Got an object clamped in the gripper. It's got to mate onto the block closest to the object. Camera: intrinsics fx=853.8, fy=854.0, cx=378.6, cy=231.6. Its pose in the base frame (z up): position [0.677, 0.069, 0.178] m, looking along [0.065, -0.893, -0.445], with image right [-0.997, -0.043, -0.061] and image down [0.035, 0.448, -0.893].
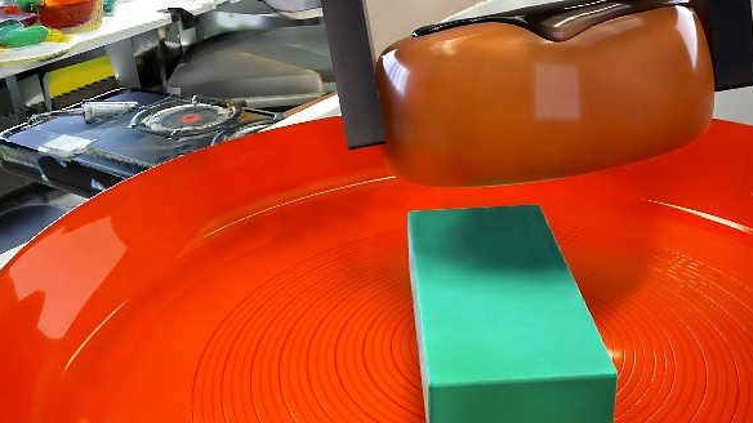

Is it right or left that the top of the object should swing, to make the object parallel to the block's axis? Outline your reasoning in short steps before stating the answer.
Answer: Leading end at [544, 154]
20 mm back along its center line: [530, 47]
If it were straight, that would be at [547, 49]
The difference has a component of 16.4 px left
At about 5.65 px/mm, that's 16.4 / 5.65 = 2.9 mm
Its top leans asin(2.9 / 20) = 8° that way, so its leading end points right
Final answer: Right

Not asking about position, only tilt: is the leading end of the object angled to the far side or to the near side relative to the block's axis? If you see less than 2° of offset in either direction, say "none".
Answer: Near side

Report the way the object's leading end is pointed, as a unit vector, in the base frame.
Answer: [-0.12, 0.23, -0.96]

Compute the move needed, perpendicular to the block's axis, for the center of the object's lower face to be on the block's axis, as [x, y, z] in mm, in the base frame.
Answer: [10.9, 18.4, 0.0]

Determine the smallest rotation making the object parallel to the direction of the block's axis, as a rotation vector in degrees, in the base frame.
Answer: [-14, -7, 0]

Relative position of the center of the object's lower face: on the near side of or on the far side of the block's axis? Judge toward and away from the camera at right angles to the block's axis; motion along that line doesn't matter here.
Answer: Far side

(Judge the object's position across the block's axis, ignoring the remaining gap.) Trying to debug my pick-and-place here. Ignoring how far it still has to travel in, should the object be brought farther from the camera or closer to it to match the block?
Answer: Closer

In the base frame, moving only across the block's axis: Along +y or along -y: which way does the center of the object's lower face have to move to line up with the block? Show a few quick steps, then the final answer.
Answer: Move right ≈ -8.8 mm, along [-0.99, 0.11, 0.00]
Move to the far side ≈ -19.5 mm, along [-0.11, -0.99, 0.00]
y: -8.8 × 0.11 + -19.5 × -0.99 = 18.3 mm
Final answer: +y

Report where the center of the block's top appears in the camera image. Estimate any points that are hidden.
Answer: [494, 275]

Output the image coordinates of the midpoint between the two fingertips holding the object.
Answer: [544, 145]

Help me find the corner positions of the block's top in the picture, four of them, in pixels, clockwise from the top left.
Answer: [405, 208], [540, 199], [621, 371], [427, 384]

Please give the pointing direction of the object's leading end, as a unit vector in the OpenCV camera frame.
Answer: [0.17, 0.96, 0.21]

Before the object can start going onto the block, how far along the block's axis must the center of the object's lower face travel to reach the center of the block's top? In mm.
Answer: 15.2 mm

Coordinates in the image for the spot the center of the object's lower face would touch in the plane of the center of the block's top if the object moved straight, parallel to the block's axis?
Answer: [542, 227]
